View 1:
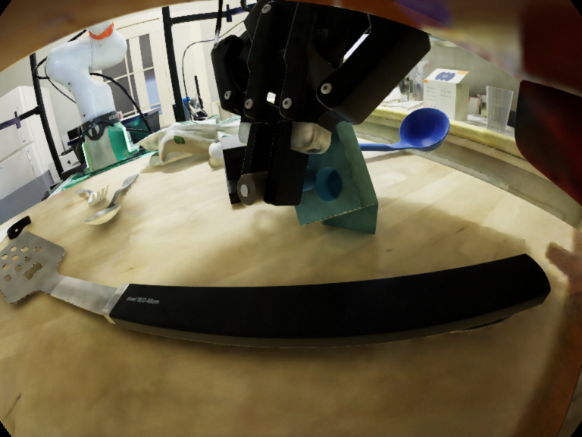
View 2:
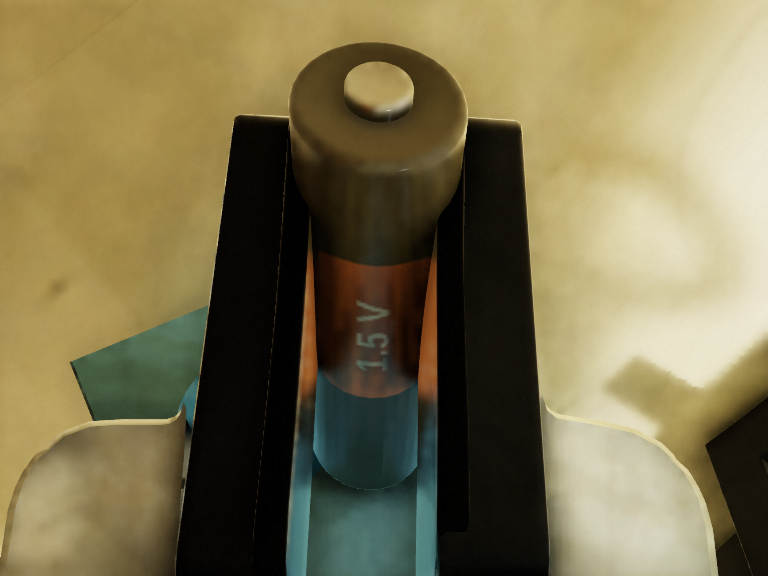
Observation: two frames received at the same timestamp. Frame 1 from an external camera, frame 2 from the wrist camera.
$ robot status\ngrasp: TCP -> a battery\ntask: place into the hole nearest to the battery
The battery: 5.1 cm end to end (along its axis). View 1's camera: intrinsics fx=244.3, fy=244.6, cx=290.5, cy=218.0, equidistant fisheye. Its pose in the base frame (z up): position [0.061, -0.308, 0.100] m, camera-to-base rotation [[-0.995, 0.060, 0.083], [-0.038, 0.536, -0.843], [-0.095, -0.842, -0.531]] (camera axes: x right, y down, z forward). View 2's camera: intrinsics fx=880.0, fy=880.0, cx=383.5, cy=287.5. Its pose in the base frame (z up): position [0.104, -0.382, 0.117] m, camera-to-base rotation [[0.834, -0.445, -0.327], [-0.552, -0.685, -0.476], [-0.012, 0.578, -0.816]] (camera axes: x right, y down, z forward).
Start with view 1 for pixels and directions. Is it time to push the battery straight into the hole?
Not yet. Swing the battery's back end 4° toward the top of the picture, pivoting on its leading end. Move the battery 4 mm toward the bottom of the picture and 13 mm to the near side. Then slide it straight in.
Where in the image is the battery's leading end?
[308, 177]
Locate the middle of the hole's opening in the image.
[327, 184]
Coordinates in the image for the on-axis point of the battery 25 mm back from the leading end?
[280, 181]
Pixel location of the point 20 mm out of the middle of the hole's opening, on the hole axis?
[307, 184]
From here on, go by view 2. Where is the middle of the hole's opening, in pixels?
[254, 424]
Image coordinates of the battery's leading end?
[367, 437]
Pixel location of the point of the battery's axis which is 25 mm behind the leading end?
[378, 311]
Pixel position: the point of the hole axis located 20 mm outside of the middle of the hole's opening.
[239, 338]
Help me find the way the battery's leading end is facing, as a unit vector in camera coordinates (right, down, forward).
[-0.05, 0.61, 0.79]
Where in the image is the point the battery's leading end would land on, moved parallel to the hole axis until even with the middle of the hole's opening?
[367, 439]
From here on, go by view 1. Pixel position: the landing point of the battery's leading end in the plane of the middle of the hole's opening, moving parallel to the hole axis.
[308, 177]
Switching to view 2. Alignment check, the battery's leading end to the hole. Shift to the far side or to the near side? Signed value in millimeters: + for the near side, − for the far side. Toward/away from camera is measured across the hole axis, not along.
-3
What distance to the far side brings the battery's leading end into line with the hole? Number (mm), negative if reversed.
3
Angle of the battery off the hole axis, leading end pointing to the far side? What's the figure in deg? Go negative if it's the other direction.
-4
